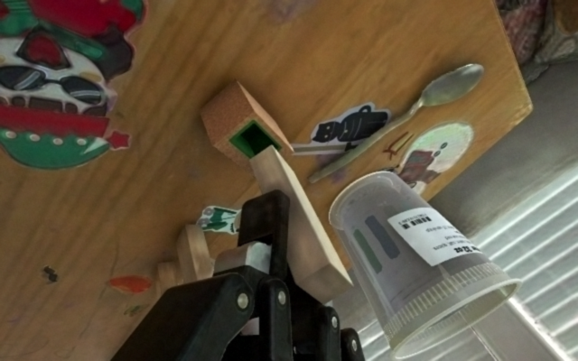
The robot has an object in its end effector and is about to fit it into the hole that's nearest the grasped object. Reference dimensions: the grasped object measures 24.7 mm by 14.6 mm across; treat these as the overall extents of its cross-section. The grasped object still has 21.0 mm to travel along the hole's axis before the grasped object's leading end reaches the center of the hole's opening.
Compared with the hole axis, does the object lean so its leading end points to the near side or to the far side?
far side

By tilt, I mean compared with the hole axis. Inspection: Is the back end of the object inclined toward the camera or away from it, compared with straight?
The back end is inclined 6.3° toward the camera.

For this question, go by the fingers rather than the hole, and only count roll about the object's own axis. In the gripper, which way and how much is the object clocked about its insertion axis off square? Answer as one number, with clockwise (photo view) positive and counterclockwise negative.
5.7°

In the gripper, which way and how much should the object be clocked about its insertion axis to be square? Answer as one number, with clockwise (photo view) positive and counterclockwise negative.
-5.7°

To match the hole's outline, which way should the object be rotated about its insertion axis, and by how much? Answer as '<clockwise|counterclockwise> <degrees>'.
counterclockwise 5.1

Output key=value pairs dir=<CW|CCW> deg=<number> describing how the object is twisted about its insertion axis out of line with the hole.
dir=CW deg=5.1

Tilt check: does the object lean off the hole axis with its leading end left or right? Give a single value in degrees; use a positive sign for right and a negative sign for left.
2.5

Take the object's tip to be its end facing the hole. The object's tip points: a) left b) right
b

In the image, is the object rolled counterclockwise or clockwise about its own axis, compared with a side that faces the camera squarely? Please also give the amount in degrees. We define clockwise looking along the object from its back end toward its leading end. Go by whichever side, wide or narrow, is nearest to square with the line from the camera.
counterclockwise, 12.4°

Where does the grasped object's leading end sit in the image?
(272, 166)

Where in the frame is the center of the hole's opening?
(256, 144)

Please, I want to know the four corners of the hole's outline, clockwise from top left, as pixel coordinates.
(232, 141), (254, 122), (279, 147), (259, 163)

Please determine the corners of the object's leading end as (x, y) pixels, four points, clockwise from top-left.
(248, 159), (271, 143), (293, 171), (272, 186)

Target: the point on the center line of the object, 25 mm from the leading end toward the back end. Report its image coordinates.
(285, 196)

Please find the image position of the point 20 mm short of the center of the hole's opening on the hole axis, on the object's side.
(268, 166)

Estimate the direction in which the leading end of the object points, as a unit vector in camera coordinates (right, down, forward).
[-0.30, -0.62, 0.73]

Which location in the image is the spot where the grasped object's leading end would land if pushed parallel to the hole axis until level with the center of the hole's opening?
(259, 143)
